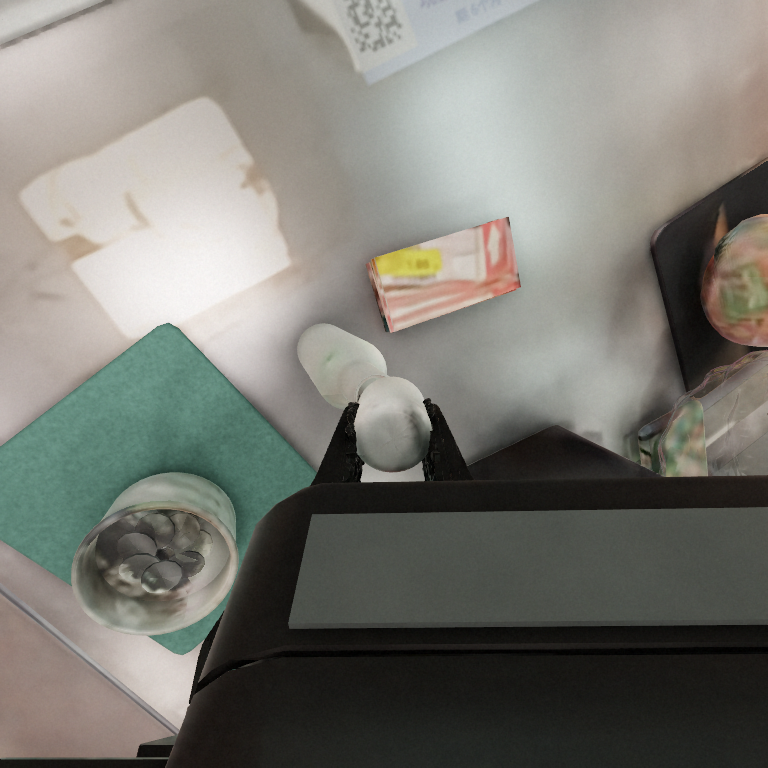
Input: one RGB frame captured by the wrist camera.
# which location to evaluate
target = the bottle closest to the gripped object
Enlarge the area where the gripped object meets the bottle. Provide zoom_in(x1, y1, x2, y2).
zoom_in(300, 320, 440, 460)
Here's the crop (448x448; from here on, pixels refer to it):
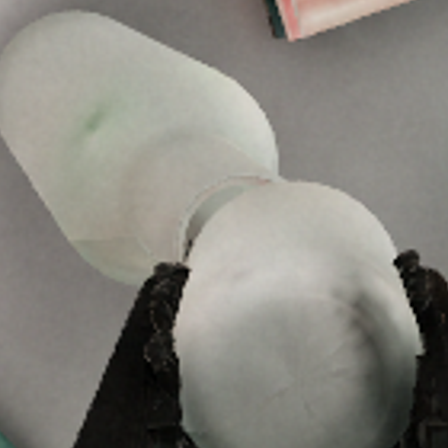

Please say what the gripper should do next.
Tilt the gripped object's rear end 18° right, pivoting on its leading end. Then guide it straight on.
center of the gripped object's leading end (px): (293, 286)
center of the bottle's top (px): (241, 243)
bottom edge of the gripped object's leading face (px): (292, 386)
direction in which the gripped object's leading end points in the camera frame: [0.01, -0.26, 0.97]
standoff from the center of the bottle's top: 20.0 mm
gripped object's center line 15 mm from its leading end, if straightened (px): (341, 329)
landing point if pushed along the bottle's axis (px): (241, 240)
